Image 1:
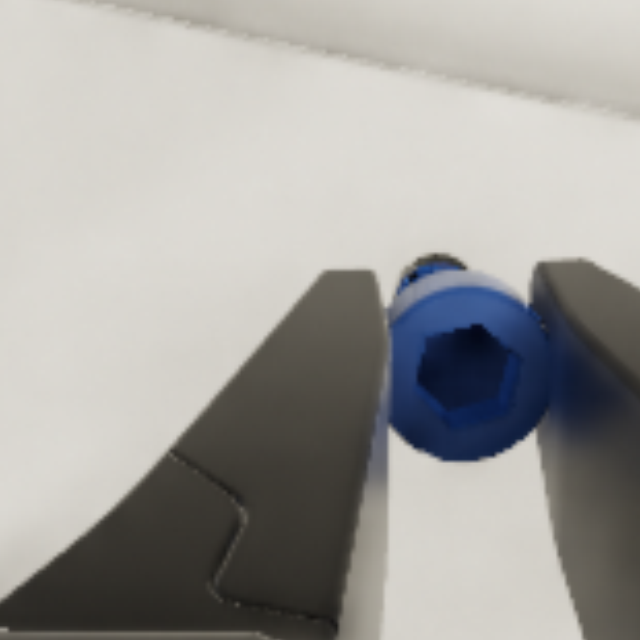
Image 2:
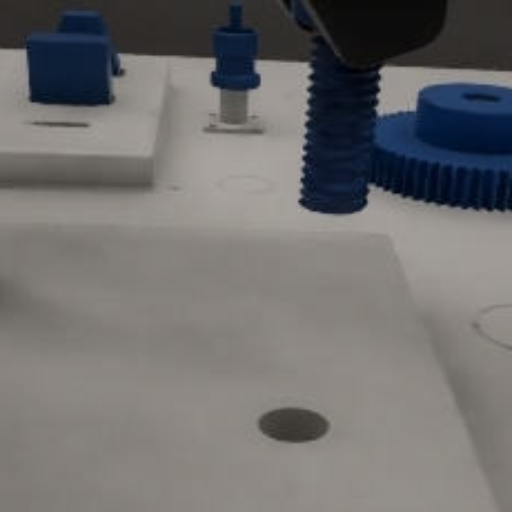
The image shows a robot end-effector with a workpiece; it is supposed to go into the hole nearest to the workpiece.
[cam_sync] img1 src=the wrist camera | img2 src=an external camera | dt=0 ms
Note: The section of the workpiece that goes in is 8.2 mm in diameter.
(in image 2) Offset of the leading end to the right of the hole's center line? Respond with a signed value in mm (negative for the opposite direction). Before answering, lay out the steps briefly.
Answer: Leading end at (333, 204), hole at (293, 423)
Gap along the axis ≈ 28.2 mm
Pushed straight in, it lands at (320, 414)
Its miss has a component of 25.9 px to the right
Scale that way ≈ 7.72 px/mm
Offset = 25.9 / 7.72 = 3.4 mm
So: 3.4

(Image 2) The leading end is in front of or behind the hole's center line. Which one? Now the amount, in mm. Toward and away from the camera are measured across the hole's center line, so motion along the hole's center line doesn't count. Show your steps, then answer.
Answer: Leading end at (333, 204), hole at (293, 423)
Gap along the axis ≈ 28.2 mm
Pushed straight in, it lands at (320, 414)
Its miss has a component of 10.6 px away from the viewer
Scale that way ≈ 3.71 px/mm
Offset = 10.6 / 3.71 = 2.9 mm
So: behind, 2.9 mm

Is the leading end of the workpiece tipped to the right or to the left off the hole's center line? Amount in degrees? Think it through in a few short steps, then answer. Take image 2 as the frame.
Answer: Leading end at (333, 204)
10 mm back along its center line: (340, 118)
If it were straight, that would be at (338, 118)
The difference has a component of 2.4 px to the right
At about 8.83 px/mm, that's 2.4 / 8.83 = 0.3 mm
Its back end leans asin(0.3 / 10) = 2° that way, so its leading end points to the left
So: left, 2°

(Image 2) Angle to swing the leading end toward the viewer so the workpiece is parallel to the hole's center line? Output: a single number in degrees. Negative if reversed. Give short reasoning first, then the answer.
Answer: Leading end at (333, 204)
10 mm back along its center line: (340, 118)
If it were straight, that would be at (338, 118)
The difference has a component of 0.1 px toward the viewer
At about 2.12 px/mm, that's 0.1 / 2.12 = 0.0 mm
Its back end leans asin(0.0 / 10) = 0° that way
So: 0

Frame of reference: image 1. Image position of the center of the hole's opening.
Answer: (436, 295)

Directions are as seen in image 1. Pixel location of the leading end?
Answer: (436, 308)

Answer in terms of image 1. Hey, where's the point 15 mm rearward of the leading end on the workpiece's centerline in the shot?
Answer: (450, 339)

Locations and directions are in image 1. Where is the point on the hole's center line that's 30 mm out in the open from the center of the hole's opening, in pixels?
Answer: (457, 357)

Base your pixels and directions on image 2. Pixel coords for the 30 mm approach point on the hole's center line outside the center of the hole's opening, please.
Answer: (304, 195)

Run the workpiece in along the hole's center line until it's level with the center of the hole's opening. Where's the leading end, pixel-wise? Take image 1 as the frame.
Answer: (420, 258)
